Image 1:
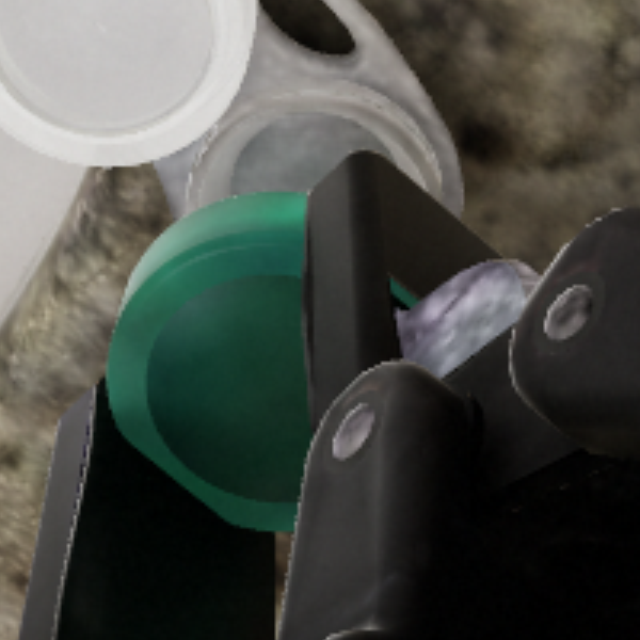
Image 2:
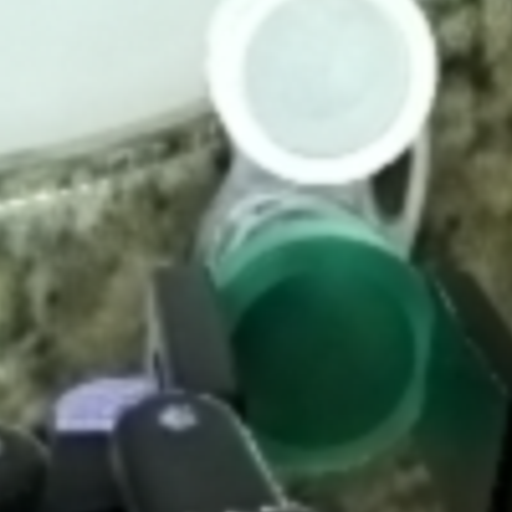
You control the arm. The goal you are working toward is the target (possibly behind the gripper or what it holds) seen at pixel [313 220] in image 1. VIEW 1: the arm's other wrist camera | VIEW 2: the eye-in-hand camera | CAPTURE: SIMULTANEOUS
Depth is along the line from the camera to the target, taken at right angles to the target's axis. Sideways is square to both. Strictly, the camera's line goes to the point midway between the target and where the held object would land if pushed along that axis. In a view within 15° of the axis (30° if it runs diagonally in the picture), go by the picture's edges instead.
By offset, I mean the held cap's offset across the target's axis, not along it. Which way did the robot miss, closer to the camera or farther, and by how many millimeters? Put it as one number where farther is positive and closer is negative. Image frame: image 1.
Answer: +2.0 mm
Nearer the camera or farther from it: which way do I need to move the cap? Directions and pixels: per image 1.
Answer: Nearer the camera.
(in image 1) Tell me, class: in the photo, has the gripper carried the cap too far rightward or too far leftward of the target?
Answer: It has carried it too far leftward.
